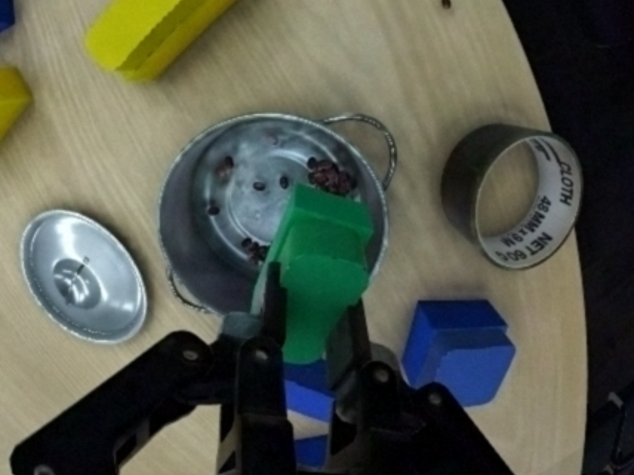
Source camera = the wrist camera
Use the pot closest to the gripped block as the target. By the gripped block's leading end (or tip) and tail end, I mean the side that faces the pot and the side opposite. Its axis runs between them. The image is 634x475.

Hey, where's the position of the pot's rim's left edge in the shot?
[159, 224]
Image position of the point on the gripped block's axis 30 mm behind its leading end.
[306, 301]
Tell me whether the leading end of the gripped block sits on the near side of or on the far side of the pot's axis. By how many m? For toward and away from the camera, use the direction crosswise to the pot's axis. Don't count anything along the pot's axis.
Near side, 0.0024 m
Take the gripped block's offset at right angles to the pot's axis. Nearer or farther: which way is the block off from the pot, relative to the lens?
Nearer
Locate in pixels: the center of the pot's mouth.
[270, 234]
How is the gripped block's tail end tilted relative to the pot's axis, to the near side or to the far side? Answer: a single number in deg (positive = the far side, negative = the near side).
14
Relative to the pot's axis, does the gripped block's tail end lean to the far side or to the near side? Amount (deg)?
Far side, 14°
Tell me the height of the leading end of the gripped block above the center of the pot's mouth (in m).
0.0234 m
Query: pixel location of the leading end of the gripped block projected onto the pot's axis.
[266, 254]
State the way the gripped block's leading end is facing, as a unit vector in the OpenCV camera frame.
[-0.01, -0.48, 0.87]
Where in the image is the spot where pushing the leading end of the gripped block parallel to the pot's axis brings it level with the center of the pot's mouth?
[305, 232]
